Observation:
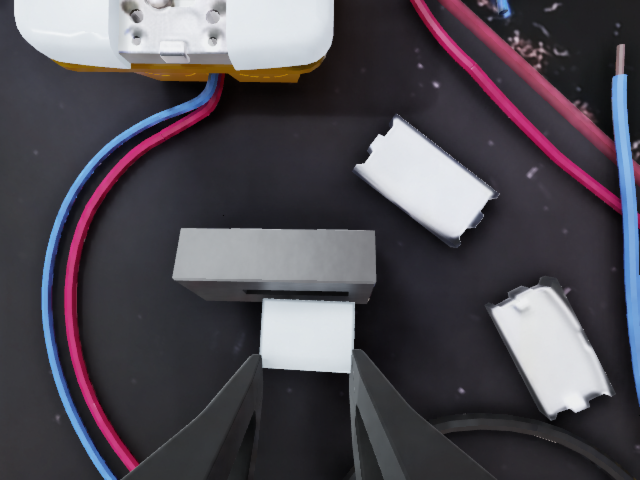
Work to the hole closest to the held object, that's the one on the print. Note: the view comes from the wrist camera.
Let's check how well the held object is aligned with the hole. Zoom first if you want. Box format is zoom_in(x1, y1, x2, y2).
zoom_in(150, 180, 420, 450)
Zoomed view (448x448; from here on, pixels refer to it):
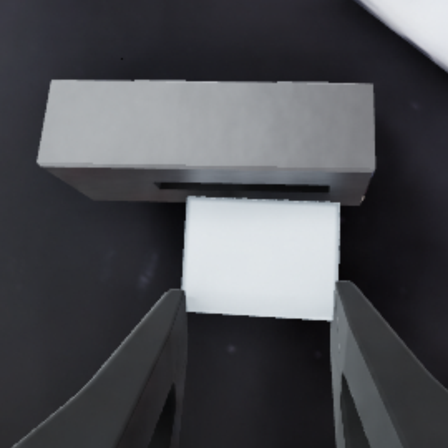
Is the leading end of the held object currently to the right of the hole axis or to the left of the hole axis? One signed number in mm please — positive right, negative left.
3.8
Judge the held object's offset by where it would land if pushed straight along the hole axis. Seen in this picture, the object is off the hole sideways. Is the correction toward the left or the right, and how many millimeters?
Toward the left, 3.8 mm
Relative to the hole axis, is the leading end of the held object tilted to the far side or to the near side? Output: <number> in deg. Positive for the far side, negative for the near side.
-13
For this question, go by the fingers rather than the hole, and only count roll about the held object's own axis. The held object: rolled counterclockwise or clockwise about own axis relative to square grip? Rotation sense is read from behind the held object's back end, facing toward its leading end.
Counterclockwise
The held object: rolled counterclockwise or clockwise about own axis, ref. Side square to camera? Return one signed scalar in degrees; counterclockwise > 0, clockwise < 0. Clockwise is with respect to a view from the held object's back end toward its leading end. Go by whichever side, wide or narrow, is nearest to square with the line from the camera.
8
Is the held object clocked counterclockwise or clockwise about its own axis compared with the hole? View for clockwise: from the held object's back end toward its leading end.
Counterclockwise
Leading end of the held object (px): (263, 199)
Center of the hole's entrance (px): (242, 187)
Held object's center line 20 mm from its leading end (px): (258, 315)
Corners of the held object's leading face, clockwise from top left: (187, 196), (190, 196), (340, 202), (339, 202)
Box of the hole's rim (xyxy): [152, 181, 330, 192]
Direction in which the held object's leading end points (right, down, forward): [0.04, -0.99, 0.14]
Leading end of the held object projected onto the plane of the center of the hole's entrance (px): (263, 190)
